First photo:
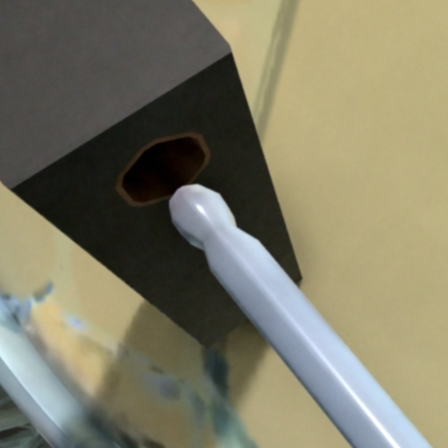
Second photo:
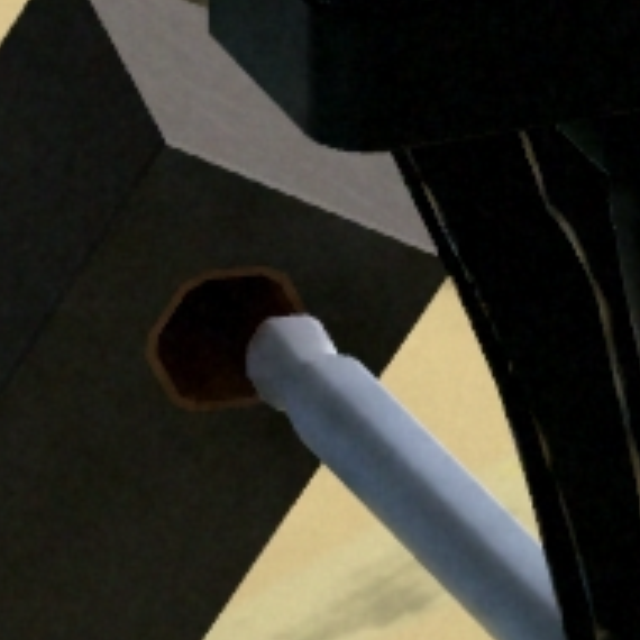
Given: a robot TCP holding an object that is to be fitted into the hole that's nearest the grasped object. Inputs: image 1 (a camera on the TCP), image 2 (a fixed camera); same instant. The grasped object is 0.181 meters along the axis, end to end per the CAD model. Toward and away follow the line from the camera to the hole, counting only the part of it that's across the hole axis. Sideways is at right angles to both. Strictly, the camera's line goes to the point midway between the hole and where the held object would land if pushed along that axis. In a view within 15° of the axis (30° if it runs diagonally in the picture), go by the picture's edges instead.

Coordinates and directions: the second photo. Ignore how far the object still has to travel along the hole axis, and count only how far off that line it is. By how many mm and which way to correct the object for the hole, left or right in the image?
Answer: 2.9 mm left
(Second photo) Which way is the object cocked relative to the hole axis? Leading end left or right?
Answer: Left
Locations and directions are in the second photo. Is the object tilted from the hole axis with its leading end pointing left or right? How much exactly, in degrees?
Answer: 9 degrees left
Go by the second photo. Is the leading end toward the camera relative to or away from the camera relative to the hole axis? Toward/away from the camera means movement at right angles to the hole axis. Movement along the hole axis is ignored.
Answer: Toward
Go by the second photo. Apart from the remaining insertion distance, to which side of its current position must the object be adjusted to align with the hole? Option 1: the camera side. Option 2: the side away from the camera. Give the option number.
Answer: 2
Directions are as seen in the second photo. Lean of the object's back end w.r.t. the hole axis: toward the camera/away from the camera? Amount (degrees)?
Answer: 6 degrees toward
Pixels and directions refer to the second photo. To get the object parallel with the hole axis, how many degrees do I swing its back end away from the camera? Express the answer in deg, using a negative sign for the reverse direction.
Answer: 6
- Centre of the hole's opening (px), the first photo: (165, 170)
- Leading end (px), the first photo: (188, 199)
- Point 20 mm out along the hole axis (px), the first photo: (263, 289)
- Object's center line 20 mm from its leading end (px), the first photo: (284, 316)
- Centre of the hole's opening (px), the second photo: (229, 339)
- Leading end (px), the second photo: (276, 346)
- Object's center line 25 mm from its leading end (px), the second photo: (403, 474)
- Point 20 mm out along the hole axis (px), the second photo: (304, 481)
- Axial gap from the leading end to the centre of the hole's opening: 6.8 mm
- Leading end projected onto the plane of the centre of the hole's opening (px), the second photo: (251, 299)
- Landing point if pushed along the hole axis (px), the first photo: (153, 157)
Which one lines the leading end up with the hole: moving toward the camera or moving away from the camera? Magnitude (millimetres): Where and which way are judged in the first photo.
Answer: 3.7 mm away
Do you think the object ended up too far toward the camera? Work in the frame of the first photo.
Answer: Yes
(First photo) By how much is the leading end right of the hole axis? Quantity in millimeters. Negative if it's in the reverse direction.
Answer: -0.1
